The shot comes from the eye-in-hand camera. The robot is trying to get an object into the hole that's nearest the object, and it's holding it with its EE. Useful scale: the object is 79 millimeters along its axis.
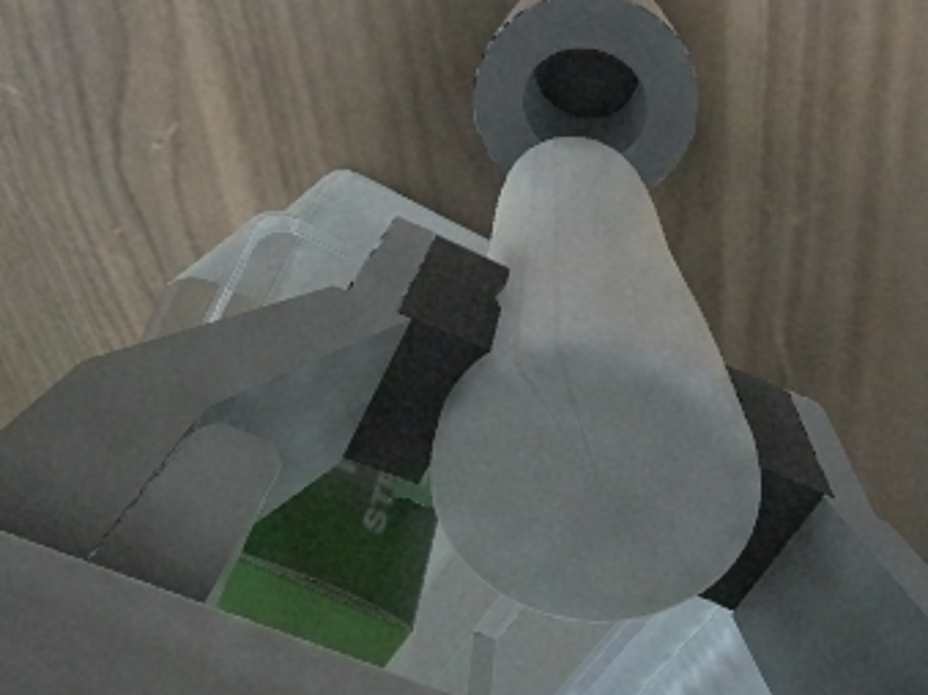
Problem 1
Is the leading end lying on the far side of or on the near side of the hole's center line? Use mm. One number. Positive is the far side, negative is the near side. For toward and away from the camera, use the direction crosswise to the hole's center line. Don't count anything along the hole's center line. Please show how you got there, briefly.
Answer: Leading end at [575, 200], hole at [585, 106]
Gap along the axis ≈ 27.8 mm
Pushed straight in, it lands at [577, 150]
Its miss has a component of 44.5 px to the far side
Scale that way ≈ 3.62 px/mm
Offset = 44.5 / 3.62 = 12.3 mm
Final answer: 12.3

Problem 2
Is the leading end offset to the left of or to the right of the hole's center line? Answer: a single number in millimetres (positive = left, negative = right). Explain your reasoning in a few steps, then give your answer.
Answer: Leading end at [575, 200], hole at [585, 106]
Gap along the axis ≈ 27.8 mm
Pushed straight in, it lands at [577, 150]
Its miss has a component of 6.1 px left
Scale that way ≈ 3.87 px/mm
Offset = 6.1 / 3.87 = 1.6 mm
Final answer: 1.6

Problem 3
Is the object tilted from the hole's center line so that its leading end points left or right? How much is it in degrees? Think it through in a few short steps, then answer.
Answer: Leading end at [575, 200]
50 mm back along its center line: [585, 322]
If it were straight, that would be at [566, 368]
The difference has a component of 17.1 px right
At about 7.22 px/mm, that's 17.1 / 7.22 = 2.4 mm
Its rear end leans asin(2.4 / 50) = 3° that way, so its leading end points left
Final answer: 3° left

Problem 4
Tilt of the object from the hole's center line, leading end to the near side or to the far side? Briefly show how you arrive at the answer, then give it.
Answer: If it were straight, the object would be seen about 28° from end-on
It's seen about 19° from end-on
Its rear end leans 28 - 19 = 9° to the near side, so its leading end points to the far side
Final answer: far side
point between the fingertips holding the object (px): [584, 346]
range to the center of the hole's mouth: 15.6 cm
